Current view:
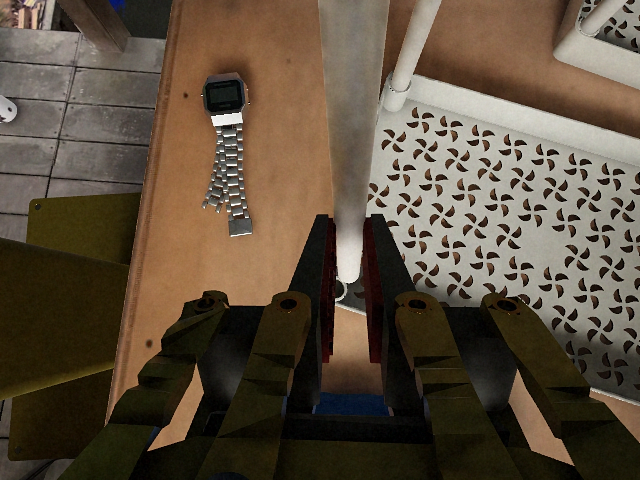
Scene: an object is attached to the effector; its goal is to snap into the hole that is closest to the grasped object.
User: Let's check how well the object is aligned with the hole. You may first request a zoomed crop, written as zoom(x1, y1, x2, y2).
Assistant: zoom(290, 240, 390, 340)
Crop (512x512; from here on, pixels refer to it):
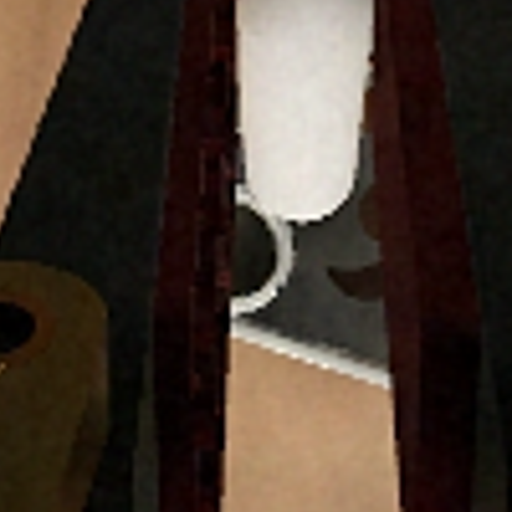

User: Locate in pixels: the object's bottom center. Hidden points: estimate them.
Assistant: [300, 168]

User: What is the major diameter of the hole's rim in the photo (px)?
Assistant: 103

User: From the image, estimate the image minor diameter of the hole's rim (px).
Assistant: 100

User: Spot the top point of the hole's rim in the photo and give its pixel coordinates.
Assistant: [228, 195]

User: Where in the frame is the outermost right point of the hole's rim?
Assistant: [279, 246]

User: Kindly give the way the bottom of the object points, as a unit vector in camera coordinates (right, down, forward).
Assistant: [0.07, 0.38, 0.92]

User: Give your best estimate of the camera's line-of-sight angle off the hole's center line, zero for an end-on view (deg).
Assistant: 4

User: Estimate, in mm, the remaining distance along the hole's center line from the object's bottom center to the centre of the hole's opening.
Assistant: Unclear when looking along the axis: about 13 to 37 mm. A look from the side would help.

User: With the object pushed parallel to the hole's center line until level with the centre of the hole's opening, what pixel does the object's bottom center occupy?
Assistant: [287, 184]

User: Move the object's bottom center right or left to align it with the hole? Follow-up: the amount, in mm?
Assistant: 7 mm left

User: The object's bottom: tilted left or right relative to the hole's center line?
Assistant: Right

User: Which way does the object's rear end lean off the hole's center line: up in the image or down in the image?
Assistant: Up

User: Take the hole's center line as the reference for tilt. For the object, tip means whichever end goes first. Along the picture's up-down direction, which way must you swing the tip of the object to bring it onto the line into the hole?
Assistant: Upward

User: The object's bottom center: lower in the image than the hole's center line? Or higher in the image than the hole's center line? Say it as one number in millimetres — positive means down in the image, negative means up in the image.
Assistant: -8

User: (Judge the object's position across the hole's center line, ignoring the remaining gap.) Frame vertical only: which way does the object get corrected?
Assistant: Toward the bottom
